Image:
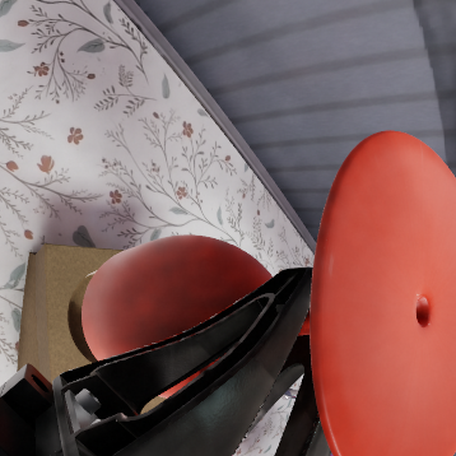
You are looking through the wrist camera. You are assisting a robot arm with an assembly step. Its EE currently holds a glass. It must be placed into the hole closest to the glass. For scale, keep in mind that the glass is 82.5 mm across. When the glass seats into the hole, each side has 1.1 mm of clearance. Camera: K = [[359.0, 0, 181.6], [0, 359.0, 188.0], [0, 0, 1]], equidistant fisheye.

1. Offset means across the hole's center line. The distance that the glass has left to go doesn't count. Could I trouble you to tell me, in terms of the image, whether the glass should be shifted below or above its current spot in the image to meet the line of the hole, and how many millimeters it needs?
Above, 3 mm
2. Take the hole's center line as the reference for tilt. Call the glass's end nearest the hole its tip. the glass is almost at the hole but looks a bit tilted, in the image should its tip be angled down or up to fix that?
its tip should be angled down.
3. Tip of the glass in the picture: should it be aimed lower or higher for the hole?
lower
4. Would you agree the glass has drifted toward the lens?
Yes
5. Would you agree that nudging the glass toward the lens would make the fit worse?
Yes
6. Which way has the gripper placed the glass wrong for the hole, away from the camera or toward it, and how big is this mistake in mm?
Toward the camera, 16 mm.
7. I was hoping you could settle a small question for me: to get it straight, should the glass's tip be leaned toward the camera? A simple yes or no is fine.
Yes
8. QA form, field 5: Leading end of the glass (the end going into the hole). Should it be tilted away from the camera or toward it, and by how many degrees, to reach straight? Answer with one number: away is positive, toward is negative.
-13°
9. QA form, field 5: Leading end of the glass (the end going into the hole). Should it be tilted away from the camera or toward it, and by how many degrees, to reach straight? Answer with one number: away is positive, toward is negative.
-13°
